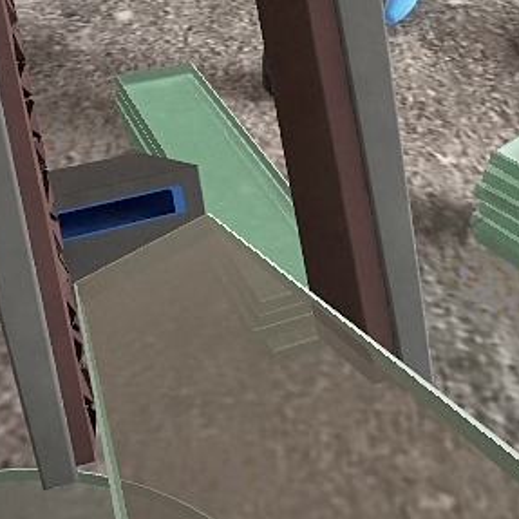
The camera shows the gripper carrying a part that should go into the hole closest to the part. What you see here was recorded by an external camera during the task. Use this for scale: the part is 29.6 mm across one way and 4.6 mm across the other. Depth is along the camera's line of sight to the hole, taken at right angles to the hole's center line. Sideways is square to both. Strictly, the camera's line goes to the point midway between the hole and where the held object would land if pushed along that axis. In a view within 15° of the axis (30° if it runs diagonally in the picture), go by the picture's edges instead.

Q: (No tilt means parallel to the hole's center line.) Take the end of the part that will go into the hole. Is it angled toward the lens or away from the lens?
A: Away from the lens
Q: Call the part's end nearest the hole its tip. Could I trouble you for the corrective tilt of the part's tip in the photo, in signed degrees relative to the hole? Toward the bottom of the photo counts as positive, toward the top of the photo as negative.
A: +6°
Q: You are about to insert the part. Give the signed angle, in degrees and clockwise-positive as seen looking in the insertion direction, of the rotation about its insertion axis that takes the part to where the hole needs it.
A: +16°
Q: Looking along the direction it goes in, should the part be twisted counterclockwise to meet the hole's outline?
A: No.
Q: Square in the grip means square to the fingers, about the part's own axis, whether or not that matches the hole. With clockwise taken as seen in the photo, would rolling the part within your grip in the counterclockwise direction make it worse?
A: Yes
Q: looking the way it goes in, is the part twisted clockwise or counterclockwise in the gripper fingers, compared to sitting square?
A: counterclockwise
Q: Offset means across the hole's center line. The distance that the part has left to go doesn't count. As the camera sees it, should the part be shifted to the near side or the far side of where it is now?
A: the near side
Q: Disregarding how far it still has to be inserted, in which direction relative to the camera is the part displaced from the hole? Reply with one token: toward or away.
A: away
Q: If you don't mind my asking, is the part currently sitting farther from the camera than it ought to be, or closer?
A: farther
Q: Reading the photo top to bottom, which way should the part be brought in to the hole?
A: Toward the top
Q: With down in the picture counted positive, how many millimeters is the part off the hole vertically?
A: 3 mm
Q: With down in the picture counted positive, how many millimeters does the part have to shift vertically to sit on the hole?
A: -3 mm
